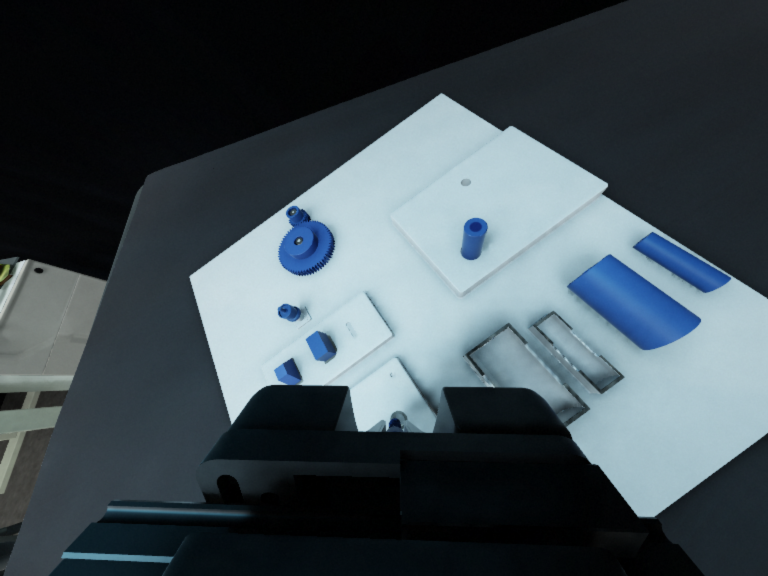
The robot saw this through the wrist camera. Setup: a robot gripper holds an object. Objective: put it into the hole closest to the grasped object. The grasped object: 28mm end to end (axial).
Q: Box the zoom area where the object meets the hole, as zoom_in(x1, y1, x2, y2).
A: zoom_in(360, 360, 460, 460)
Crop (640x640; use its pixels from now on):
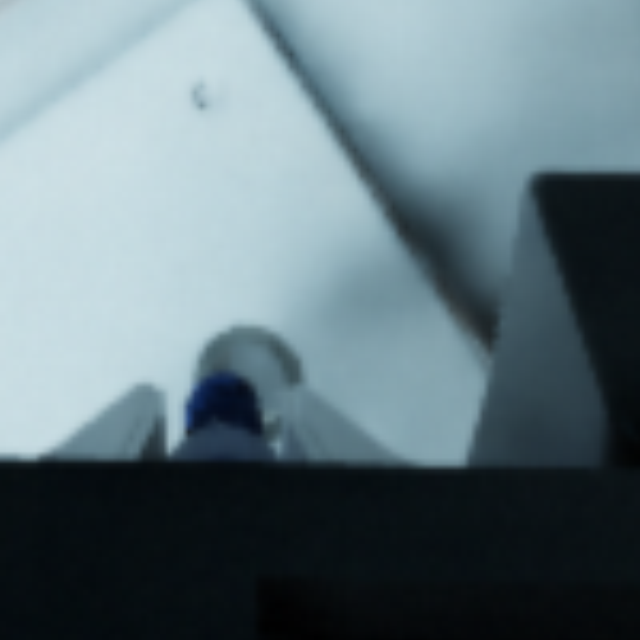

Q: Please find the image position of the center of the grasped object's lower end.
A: (223,412)

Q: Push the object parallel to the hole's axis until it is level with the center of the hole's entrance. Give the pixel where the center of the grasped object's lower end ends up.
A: (249,388)

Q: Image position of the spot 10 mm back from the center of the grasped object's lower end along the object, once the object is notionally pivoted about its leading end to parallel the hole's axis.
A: (203,430)

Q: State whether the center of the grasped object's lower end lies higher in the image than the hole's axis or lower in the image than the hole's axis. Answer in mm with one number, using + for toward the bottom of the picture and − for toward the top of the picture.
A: 0

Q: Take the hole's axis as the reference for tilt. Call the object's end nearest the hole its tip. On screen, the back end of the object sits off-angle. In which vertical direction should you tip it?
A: Up

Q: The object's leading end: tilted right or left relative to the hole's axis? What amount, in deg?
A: 11° left

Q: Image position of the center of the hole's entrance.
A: (248,385)
